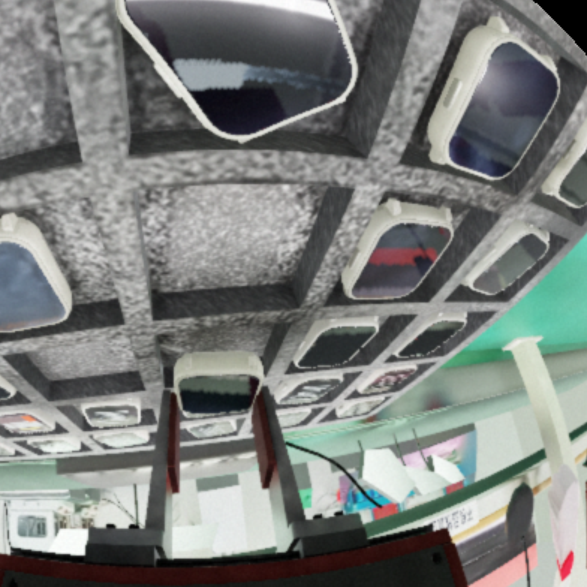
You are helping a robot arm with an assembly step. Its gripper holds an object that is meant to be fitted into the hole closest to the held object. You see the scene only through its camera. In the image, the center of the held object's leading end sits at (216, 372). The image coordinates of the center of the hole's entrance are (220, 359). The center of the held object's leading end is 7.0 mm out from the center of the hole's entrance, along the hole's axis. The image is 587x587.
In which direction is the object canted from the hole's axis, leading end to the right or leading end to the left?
Right
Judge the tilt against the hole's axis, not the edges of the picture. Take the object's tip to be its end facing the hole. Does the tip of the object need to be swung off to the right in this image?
No.
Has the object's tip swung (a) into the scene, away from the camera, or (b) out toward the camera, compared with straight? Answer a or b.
a
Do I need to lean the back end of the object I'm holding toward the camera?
No.
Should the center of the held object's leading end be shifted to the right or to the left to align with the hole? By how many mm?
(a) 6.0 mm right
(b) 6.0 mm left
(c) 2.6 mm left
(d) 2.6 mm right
d
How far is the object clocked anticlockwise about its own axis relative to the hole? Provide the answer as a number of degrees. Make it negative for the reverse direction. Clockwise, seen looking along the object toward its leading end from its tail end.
1.8
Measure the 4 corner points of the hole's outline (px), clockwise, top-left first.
(153, 334), (293, 321), (266, 376), (163, 388)
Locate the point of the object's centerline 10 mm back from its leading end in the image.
(217, 392)
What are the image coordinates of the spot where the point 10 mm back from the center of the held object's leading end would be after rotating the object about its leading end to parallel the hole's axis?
(220, 392)
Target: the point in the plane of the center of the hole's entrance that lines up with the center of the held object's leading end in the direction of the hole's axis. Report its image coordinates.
(214, 359)
